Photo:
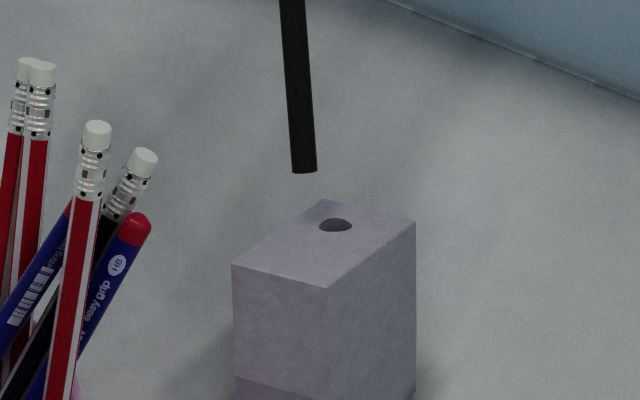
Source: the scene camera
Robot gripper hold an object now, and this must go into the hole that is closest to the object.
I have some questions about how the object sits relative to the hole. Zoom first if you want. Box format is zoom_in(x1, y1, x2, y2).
zoom_in(190, 90, 390, 290)
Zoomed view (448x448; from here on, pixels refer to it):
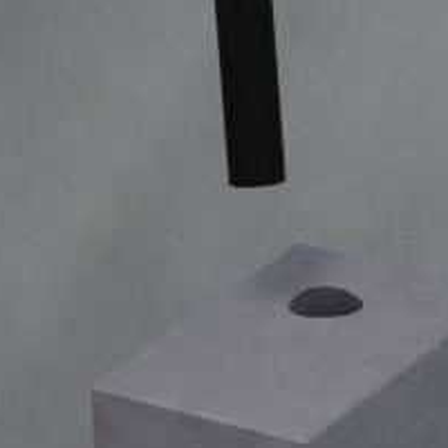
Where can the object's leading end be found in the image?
[257, 180]
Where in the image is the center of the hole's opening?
[325, 303]
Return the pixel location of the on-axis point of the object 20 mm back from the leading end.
[245, 24]
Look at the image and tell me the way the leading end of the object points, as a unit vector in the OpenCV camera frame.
[0.07, 0.96, 0.27]
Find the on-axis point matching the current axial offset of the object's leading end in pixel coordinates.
[322, 176]
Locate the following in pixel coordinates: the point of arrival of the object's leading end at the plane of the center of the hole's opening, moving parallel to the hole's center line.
[260, 306]
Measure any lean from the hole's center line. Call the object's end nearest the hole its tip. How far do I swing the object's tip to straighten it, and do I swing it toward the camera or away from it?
8.8°, away from the camera
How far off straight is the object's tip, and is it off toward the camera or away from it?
8.8°, toward the camera
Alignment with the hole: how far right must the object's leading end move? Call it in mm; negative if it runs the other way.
+8.2
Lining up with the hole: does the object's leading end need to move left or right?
Right
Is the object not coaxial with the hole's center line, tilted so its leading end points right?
Yes
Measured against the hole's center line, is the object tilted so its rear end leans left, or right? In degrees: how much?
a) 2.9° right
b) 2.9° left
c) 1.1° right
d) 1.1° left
b
